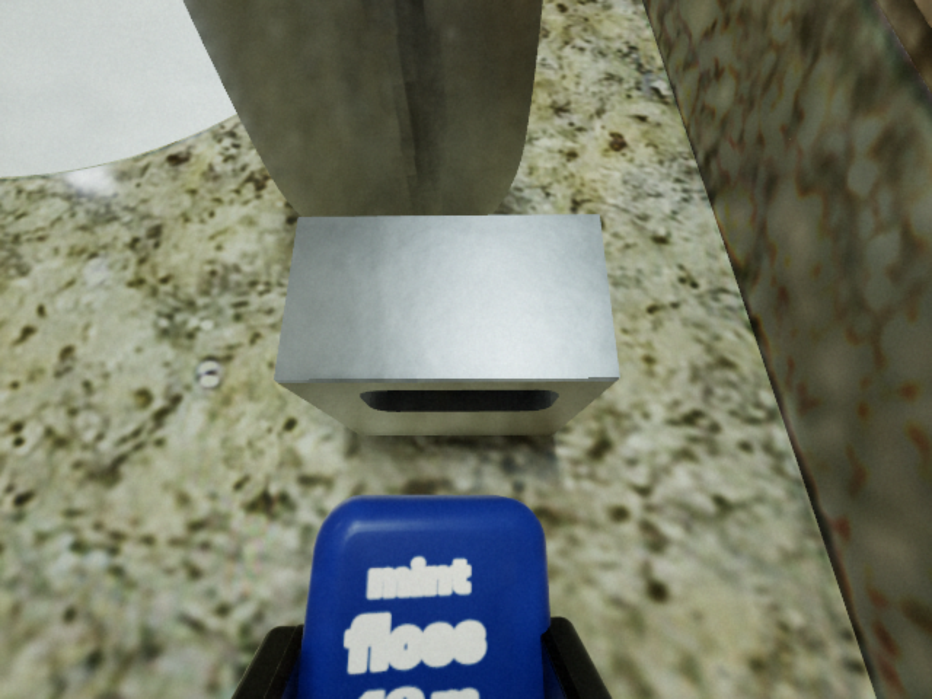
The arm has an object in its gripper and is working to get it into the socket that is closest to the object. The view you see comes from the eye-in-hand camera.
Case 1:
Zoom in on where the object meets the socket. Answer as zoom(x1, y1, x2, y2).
zoom(90, 139, 650, 699)
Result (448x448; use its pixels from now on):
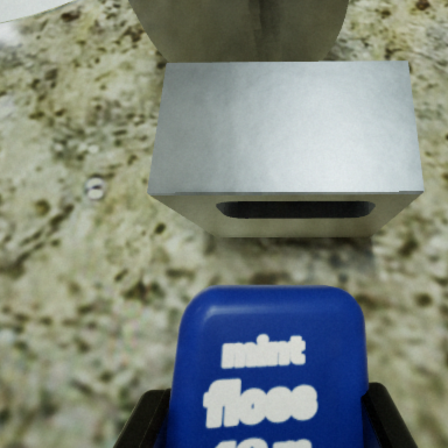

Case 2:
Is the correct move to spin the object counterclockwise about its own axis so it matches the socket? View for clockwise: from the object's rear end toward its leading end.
yes

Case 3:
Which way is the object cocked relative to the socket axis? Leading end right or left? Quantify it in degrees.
1° right

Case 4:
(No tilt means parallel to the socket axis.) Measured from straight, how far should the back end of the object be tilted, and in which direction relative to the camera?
4°, toward the camera

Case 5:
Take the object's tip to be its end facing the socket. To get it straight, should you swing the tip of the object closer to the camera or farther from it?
farther

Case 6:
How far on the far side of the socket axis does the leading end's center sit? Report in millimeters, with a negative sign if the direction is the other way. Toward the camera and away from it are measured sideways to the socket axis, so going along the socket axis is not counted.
-17.8

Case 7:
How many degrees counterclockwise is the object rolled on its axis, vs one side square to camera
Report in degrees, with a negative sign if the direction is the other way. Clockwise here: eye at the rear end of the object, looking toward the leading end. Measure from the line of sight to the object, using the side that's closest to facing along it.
-10

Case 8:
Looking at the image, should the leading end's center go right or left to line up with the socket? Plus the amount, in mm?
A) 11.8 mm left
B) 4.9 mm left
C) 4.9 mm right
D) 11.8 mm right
C

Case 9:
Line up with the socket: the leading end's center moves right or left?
right
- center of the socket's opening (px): [296, 210]
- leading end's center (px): [274, 285]
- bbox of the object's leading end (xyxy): [198, 283, 350, 288]
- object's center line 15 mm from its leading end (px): [272, 364]
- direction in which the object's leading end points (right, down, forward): [0.01, -0.97, 0.26]
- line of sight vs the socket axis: 77°
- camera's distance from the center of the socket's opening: 9.8 cm
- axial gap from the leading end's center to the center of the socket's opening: 20.2 mm
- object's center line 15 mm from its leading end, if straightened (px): [273, 366]
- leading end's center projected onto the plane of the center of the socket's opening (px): [276, 193]
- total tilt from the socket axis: 5°
